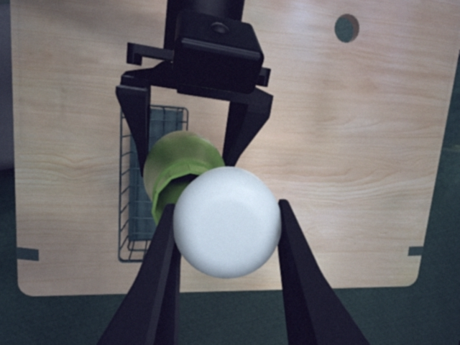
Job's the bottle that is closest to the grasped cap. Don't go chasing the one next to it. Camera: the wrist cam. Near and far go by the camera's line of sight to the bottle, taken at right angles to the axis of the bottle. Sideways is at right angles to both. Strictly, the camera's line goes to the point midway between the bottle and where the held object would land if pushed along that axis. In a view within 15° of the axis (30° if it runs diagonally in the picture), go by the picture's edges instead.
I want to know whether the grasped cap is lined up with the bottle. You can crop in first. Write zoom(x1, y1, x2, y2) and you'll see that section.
zoom(120, 120, 330, 330)
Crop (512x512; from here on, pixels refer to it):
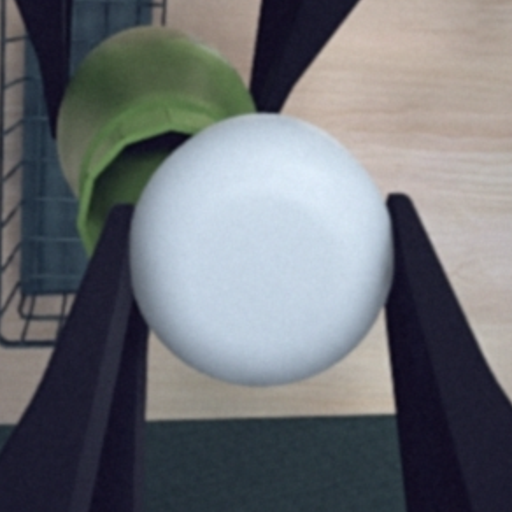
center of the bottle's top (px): (175, 217)
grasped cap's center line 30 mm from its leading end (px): (262, 271)
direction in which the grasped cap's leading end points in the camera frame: [-0.01, -0.08, 1.00]
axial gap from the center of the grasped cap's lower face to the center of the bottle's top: 9 mm
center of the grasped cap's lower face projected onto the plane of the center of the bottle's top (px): (254, 214)
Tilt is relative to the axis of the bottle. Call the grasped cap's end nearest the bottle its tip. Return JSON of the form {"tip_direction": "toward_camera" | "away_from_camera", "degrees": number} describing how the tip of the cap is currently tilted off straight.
{"tip_direction": "away_from_camera", "degrees": 8.2}
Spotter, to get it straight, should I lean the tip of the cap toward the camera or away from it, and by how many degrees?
Toward the camera, 8.2°
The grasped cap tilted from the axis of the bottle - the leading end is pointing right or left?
right
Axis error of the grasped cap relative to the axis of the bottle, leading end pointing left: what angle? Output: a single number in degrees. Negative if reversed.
-7.7
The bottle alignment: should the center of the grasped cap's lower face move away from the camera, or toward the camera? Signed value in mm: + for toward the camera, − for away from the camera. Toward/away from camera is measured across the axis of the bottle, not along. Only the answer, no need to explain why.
+6
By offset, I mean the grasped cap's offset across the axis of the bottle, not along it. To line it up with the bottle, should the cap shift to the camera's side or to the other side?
the camera's side
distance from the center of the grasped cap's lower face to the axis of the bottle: 16 mm
